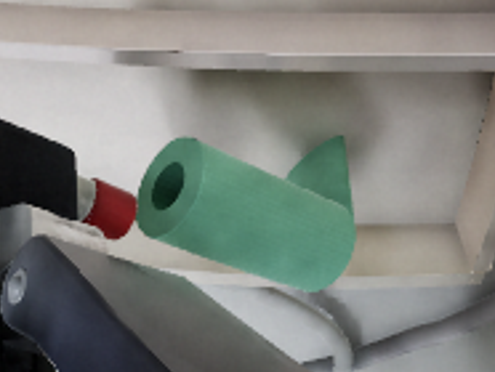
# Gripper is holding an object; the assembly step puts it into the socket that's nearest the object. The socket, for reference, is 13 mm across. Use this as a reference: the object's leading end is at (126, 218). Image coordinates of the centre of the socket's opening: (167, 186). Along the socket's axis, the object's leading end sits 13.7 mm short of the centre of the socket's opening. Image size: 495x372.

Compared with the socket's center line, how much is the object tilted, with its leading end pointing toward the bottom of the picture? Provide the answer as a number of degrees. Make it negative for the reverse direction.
0
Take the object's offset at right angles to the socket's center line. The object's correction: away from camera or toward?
Away from the camera.
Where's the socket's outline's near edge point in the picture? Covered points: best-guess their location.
(181, 190)
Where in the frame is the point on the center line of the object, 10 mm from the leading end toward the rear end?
(89, 203)
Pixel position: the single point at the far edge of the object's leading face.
(115, 213)
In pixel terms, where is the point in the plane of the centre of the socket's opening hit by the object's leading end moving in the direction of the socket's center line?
(174, 236)
